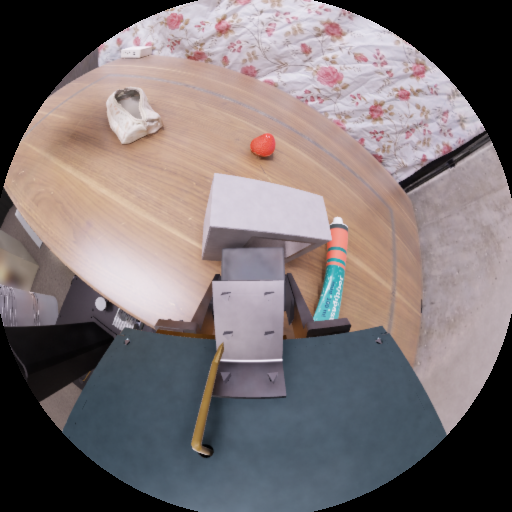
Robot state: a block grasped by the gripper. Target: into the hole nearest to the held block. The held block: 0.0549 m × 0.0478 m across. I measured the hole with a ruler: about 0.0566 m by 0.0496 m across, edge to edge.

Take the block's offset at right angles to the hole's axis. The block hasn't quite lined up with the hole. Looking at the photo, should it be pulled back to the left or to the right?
It should be pulled back to the right.
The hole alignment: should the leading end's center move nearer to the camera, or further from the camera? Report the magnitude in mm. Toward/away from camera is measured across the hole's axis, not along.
Hard to tell from this view: probably between 8 mm nearer and 6 mm further. I'd look again from closer, or from another side.
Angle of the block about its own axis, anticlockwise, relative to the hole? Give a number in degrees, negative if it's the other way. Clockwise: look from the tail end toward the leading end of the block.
20
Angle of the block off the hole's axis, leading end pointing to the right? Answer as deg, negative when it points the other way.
2
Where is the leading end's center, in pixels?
(253, 254)
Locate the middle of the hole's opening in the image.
(273, 249)
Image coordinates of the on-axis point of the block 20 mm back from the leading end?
(253, 274)
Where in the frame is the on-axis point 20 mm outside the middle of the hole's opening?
(275, 269)
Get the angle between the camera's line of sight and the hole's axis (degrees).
72°
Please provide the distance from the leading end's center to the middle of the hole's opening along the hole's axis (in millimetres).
3 mm
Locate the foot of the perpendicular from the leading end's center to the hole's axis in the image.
(274, 252)
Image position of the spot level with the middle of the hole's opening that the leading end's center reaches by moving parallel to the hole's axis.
(253, 251)
